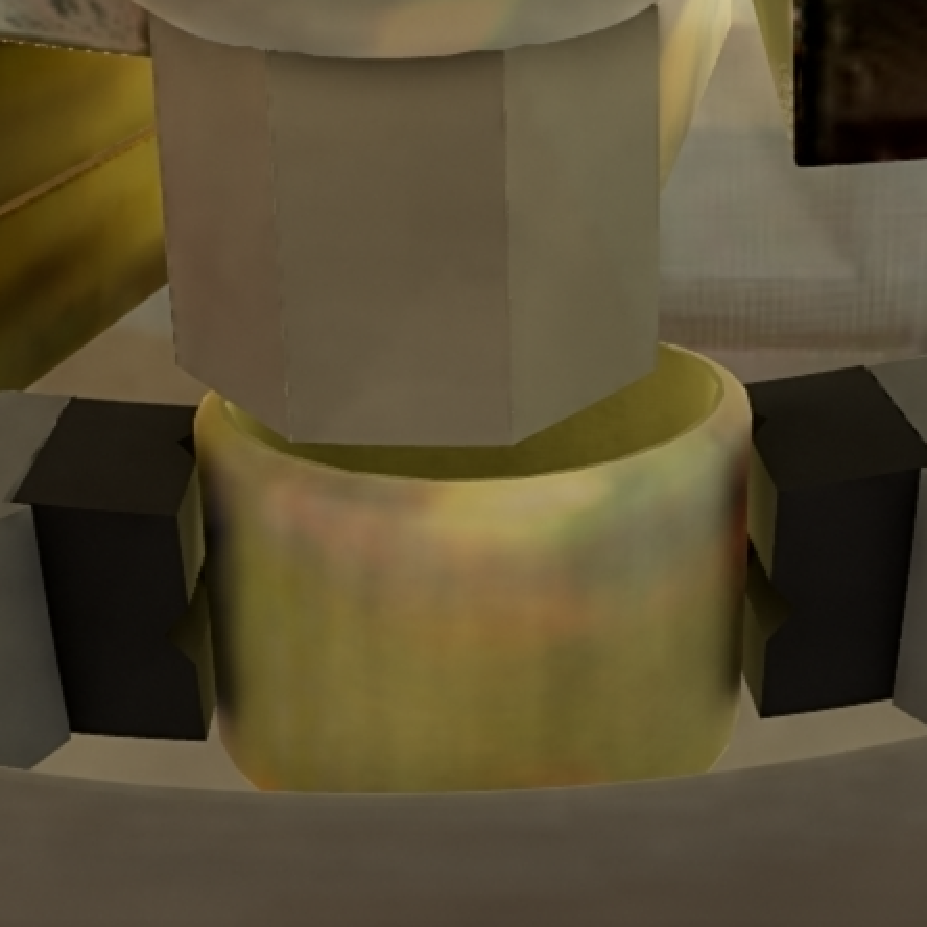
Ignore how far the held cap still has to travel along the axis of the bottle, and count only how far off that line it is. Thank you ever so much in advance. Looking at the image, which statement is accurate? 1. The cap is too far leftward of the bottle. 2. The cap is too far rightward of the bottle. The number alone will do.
2
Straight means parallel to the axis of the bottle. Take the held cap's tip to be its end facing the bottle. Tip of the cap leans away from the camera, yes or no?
Yes
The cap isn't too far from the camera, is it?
Yes, it is.
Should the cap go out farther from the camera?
No
